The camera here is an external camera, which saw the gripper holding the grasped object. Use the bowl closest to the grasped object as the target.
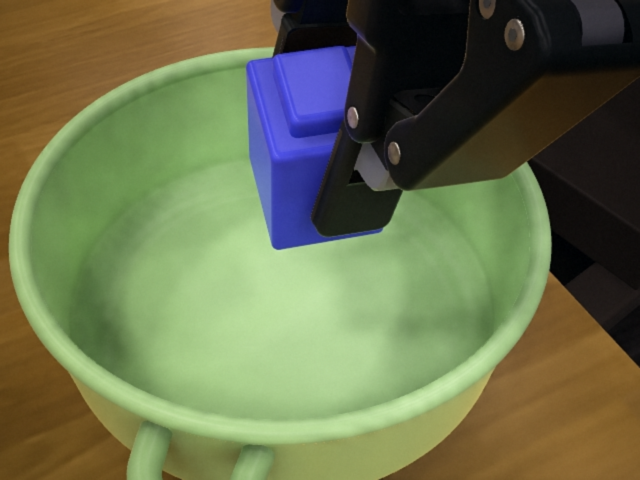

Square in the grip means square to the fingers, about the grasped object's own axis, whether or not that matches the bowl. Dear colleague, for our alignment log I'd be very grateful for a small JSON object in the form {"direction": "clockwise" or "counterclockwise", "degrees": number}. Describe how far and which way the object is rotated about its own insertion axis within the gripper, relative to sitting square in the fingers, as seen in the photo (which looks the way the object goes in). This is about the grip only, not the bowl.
{"direction": "clockwise", "degrees": 9}
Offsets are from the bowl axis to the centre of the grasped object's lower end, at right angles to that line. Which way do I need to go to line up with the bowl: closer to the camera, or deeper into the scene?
Deeper into the scene.
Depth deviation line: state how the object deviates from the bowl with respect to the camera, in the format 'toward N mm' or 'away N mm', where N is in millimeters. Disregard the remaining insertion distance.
toward 1.0 mm
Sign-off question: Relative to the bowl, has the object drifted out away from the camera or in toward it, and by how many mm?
In toward the camera, 1.0 mm
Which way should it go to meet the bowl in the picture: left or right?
Left
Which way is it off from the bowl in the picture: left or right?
Right
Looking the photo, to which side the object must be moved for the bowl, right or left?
Left
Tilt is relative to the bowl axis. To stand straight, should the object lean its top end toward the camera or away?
away
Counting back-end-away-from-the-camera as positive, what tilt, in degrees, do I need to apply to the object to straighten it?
7 degrees
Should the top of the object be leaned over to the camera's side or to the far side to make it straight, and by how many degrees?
To the far side, 7 degrees.
